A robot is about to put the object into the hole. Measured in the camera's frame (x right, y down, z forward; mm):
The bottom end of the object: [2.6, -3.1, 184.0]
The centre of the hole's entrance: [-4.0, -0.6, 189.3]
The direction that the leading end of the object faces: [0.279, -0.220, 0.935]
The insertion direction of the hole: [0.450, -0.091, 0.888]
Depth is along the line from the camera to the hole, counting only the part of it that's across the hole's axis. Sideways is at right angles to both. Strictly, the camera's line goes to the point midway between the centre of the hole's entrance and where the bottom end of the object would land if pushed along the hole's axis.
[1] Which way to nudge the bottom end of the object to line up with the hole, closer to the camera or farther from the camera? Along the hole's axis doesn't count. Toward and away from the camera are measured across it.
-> Farther

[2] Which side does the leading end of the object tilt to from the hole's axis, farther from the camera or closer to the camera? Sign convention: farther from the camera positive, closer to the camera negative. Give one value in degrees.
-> 9

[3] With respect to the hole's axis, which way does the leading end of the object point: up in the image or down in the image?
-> Up

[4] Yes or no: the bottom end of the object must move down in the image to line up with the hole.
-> Yes
